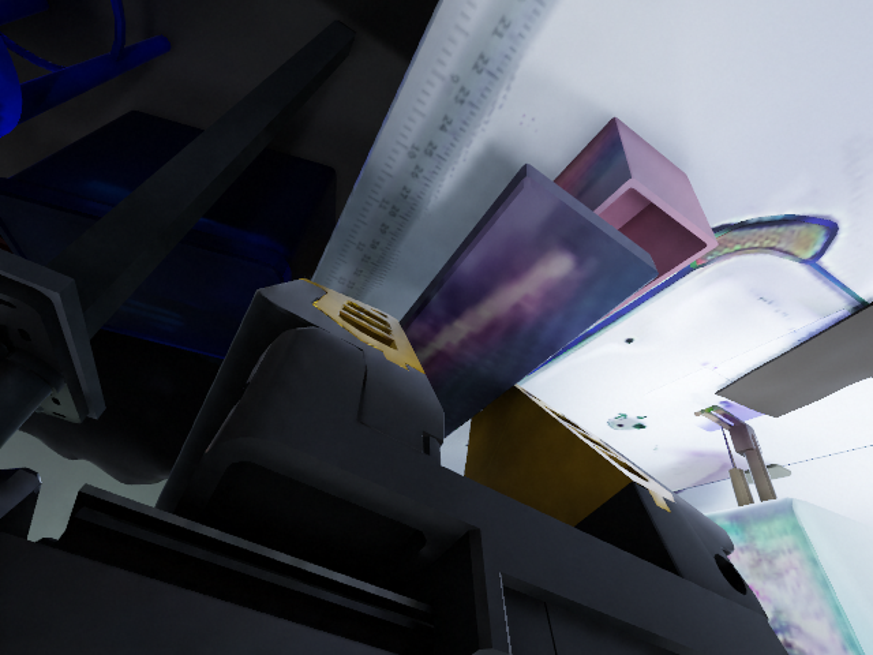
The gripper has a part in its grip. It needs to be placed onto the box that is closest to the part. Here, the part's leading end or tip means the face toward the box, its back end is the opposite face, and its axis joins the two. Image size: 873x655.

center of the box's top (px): [548, 309]
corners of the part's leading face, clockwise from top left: [526, 161], [652, 256], [430, 435], [343, 392]
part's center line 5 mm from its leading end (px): [462, 351]
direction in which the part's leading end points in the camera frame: [0.15, -0.66, 0.74]
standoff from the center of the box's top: 24 mm
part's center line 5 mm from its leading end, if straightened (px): [462, 353]
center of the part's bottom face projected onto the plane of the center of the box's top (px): [472, 283]
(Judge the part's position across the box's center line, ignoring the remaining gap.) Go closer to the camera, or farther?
Farther.
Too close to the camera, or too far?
Too close.
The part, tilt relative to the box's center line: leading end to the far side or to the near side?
far side
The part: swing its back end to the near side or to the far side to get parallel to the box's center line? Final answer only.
far side
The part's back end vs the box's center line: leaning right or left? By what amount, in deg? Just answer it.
right, 1°
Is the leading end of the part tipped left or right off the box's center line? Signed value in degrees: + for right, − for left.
-1
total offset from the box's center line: 27 mm
